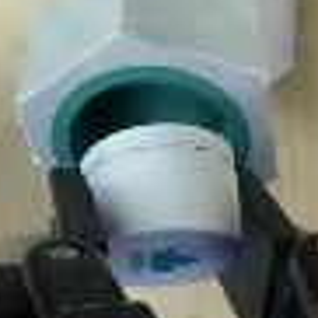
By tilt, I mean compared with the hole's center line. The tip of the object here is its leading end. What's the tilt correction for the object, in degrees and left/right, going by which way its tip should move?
7° right
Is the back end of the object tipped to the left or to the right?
right
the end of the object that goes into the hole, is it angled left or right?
left
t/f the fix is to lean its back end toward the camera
true
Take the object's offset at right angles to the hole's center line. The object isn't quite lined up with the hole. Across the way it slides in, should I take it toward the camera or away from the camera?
away
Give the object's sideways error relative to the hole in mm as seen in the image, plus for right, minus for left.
+2 mm
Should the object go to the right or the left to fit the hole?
It should go to the left.
